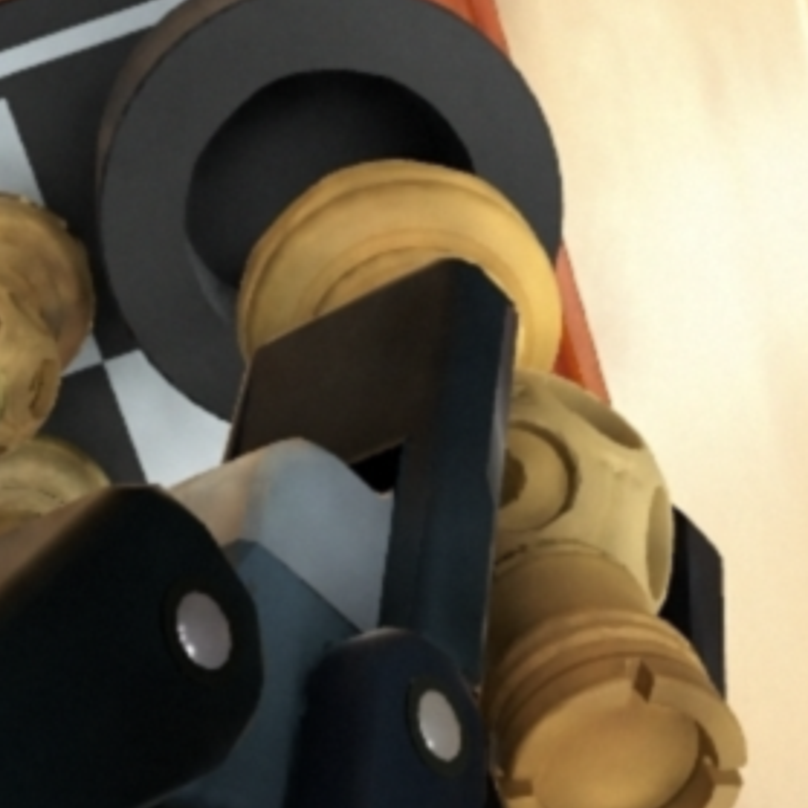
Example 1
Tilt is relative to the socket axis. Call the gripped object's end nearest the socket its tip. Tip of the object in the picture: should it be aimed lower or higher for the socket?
lower
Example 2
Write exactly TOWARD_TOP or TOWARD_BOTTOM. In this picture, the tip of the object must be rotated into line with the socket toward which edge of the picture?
TOWARD_BOTTOM
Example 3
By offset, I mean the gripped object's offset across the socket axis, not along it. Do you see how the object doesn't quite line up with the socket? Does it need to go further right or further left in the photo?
It needs to go further left.
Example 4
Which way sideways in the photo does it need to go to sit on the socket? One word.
left
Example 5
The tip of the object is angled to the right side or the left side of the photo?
It is angled to the left side.
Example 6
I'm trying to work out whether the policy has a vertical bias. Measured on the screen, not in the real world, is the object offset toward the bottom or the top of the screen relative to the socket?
Bottom
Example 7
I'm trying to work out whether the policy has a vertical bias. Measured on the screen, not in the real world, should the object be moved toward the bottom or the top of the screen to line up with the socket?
Top
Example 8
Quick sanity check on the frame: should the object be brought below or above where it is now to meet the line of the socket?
Above
